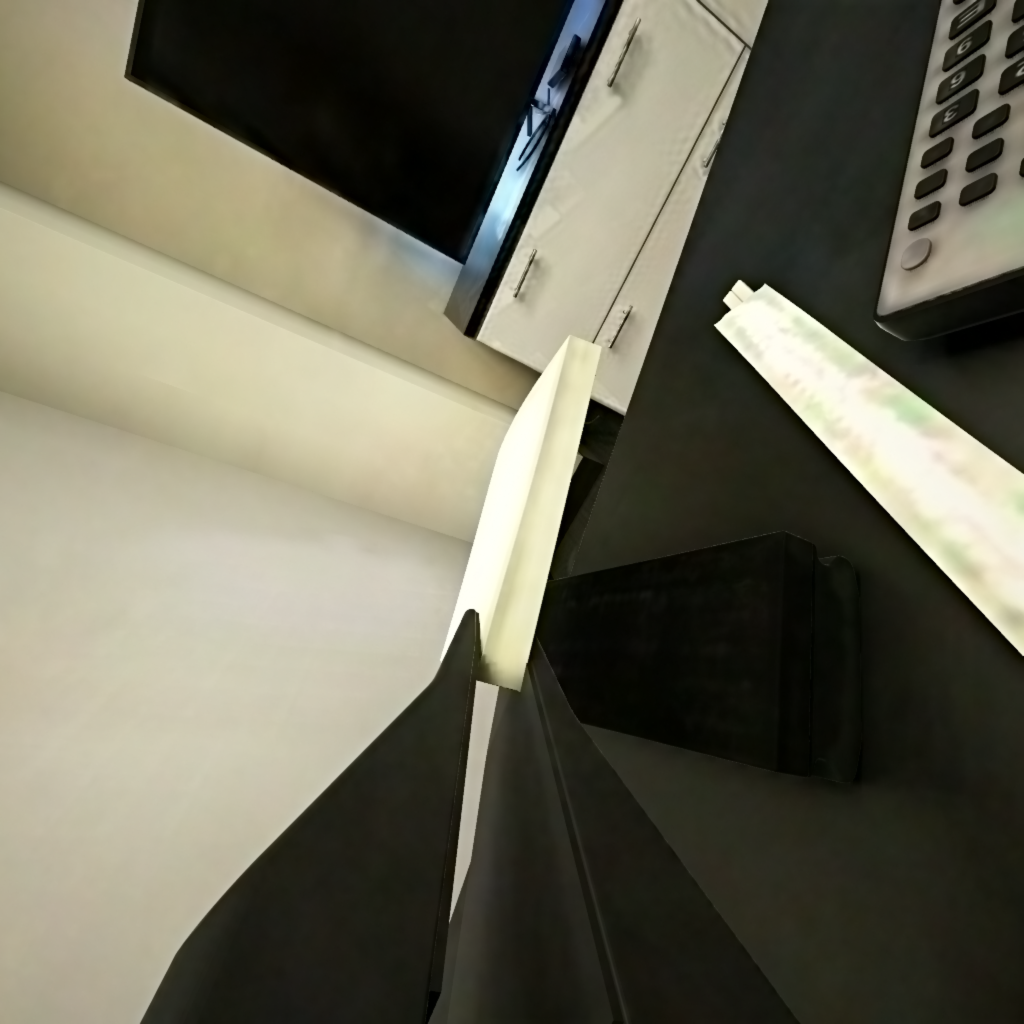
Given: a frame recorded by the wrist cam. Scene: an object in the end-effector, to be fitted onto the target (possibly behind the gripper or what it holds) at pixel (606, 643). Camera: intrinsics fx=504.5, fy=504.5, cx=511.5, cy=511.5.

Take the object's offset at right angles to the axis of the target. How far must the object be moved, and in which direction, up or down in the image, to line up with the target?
23.6 mm down

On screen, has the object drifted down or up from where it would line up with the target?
Up
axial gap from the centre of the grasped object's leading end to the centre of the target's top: 44.8 mm
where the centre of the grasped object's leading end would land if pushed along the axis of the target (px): (648, 578)
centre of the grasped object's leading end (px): (522, 536)

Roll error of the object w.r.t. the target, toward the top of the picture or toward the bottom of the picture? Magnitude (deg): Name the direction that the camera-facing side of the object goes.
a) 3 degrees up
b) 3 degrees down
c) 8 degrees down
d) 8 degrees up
b

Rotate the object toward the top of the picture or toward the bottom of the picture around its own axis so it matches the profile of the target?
up
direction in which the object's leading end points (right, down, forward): [0.94, 0.30, 0.15]

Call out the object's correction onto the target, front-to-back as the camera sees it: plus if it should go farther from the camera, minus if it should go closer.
+12.8 mm

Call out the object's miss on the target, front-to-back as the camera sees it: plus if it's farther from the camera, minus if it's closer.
-12.8 mm

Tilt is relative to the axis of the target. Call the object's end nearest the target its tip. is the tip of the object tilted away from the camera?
no

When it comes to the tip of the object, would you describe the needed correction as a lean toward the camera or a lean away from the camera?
Away
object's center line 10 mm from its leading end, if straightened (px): (490, 525)

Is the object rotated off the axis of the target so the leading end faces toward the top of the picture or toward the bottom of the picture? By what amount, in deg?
0 degrees
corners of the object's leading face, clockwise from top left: (604, 347), (522, 693), (465, 667), (522, 459)
